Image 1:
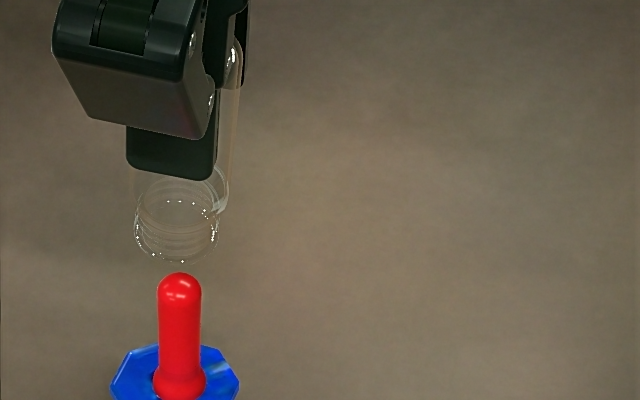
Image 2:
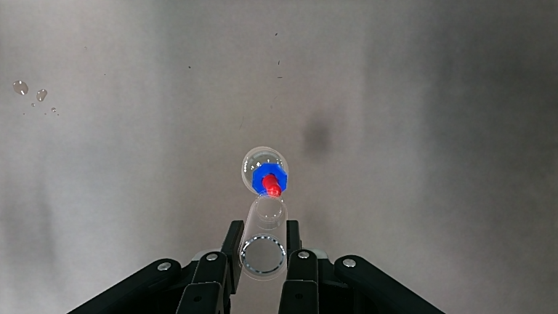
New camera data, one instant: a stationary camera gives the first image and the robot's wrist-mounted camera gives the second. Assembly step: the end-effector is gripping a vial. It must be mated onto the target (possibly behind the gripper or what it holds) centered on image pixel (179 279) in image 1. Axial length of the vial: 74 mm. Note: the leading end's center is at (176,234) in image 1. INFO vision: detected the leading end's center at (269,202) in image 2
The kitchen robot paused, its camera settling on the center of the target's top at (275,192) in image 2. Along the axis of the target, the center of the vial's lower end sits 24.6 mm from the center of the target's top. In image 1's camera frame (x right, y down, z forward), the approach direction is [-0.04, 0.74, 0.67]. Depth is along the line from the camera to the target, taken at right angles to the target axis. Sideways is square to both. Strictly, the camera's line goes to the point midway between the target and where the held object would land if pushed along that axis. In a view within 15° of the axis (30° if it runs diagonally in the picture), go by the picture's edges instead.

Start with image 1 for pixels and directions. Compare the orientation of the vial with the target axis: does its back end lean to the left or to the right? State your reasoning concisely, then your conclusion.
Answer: Leading end at (176,234)
20 mm back along its center line: (179,188)
If it were straight, that would be at (175,178)
The difference has a component of 3.4 px to the right
At about 3.79 px/mm, that's 3.4 / 3.79 = 0.9 mm
Its back end leans asin(0.9 / 20) = 3° that way, so its leading end points to the left
Answer: right
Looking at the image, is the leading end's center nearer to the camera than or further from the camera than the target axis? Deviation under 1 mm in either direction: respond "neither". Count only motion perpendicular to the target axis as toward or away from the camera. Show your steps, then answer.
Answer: Image 1: leading end at (176,234), target at (179,279)
Image 2: leading end at (269,202), target at (275,192)
Let g be the gap along the axis, d the offset away from image 1's camera, and s the offset to the right in image 1
s ≈ -0.8 mm
In image 1 it looks 12.4 mm out along the axis: 0.72 g + 0.7 d = 12.4
In image 2 it looks -7.2 mm across the axis (right is positive): 0.99 d - 0.15 s = -7.2
Solving: g = 24.4 mm, d = -7.4 mm
Answer: nearer
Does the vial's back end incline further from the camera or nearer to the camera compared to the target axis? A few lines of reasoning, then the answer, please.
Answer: If it were straight, the vial would be seen about 47° from end-on
It's seen about 37° from end-on
Its back end leans 47 - 37 = 10° nearer to the camera, so its leading end points further from the camera
Answer: nearer
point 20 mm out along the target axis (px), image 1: (178,227)
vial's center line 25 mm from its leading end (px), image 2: (268,217)
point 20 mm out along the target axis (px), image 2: (278,199)
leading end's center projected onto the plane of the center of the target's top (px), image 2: (266,194)
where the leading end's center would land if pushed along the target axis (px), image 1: (176,298)
